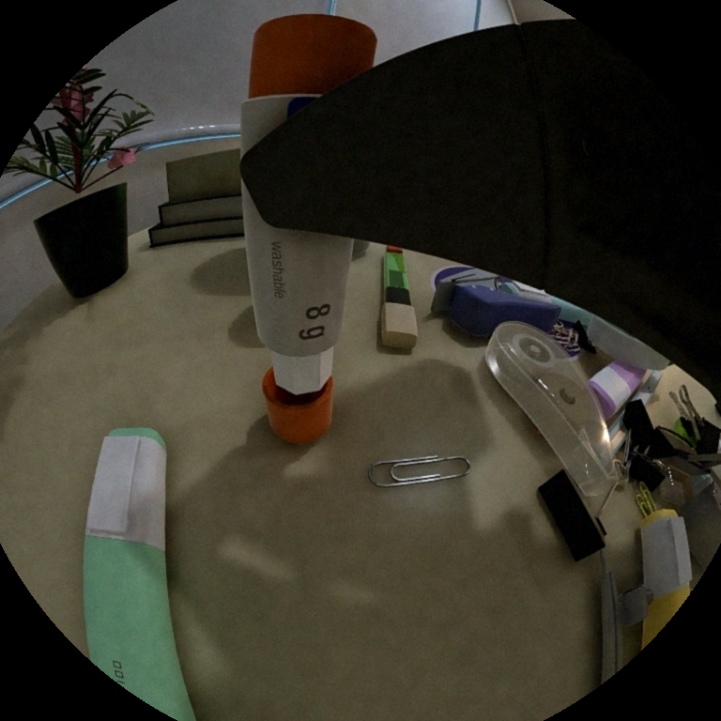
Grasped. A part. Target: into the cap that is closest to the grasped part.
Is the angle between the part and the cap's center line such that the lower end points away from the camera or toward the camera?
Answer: Away

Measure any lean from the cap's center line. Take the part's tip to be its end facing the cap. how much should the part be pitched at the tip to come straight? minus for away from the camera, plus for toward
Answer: +6°

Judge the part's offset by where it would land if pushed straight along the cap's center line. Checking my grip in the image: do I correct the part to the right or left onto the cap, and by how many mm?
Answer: Left, 1.5 mm

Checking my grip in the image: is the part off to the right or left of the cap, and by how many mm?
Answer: Right, 1.5 mm

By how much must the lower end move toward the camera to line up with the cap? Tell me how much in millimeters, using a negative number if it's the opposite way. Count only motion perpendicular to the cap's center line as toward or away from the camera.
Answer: -1.1

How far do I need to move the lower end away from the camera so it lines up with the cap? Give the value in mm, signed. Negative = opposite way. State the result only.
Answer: +1.1

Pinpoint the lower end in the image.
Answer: (301, 370)

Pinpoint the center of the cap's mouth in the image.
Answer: (297, 381)

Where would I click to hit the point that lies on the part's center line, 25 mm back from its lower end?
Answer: (299, 296)

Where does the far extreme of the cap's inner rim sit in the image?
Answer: (296, 361)

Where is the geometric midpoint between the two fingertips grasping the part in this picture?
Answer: (282, 183)

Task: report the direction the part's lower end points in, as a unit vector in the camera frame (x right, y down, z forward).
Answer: [-0.13, 0.66, 0.74]

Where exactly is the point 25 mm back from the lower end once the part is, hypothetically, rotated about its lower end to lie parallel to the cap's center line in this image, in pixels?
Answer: (299, 290)

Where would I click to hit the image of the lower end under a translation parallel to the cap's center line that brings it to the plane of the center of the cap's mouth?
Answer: (302, 384)
